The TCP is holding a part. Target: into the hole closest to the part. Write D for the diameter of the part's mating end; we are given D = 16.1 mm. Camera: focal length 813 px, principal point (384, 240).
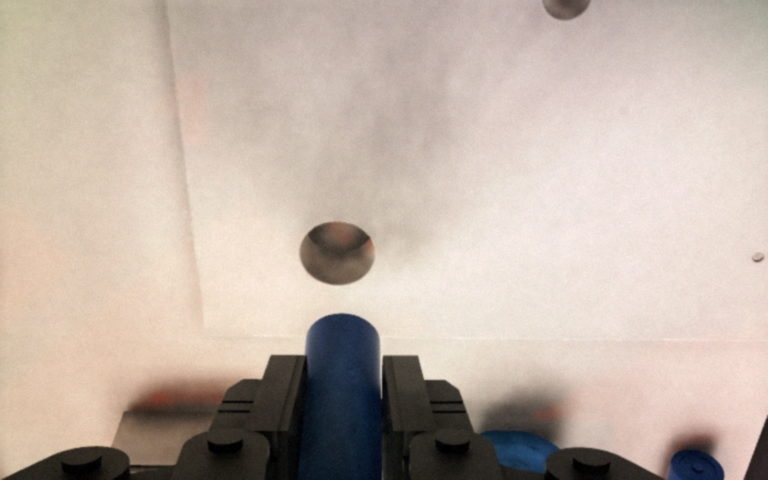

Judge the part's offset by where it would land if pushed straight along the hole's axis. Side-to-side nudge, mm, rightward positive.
-2.3 mm
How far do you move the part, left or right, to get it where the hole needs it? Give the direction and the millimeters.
2.3 mm left
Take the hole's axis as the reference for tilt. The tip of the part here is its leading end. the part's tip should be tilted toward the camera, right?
no
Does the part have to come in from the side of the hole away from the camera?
Yes
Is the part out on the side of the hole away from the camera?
Yes
